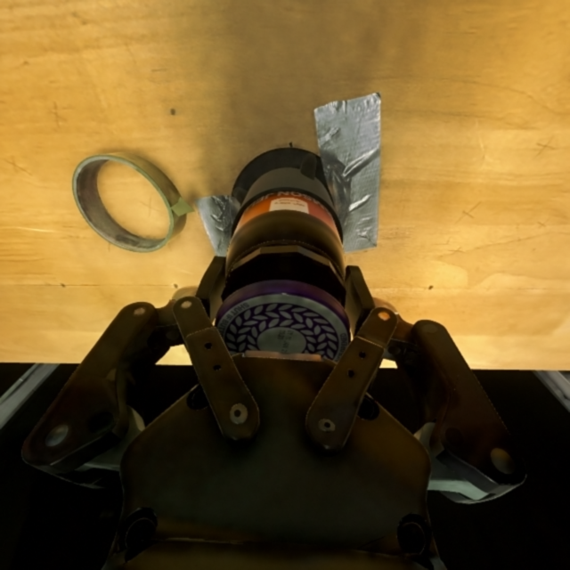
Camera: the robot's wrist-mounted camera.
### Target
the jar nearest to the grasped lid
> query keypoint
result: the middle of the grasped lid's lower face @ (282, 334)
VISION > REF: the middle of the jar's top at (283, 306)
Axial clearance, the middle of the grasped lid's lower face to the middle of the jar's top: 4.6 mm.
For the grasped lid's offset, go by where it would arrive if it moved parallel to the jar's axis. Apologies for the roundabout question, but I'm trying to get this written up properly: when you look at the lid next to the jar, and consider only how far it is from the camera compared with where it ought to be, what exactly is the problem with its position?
It's too far from the camera

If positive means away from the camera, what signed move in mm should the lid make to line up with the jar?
-14.1 mm

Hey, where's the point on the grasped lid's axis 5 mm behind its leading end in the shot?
(281, 341)

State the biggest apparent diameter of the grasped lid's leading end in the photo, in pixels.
135 px

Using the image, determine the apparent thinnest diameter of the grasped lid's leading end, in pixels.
95 px

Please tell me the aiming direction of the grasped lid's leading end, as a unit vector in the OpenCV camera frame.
[0.03, -0.58, 0.82]

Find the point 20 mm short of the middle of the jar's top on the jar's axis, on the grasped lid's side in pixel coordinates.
(282, 338)

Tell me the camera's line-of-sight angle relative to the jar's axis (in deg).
40.8°

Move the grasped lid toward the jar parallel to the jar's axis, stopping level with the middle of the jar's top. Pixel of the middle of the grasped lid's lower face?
(282, 327)

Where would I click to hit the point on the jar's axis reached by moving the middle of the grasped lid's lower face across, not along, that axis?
(283, 313)
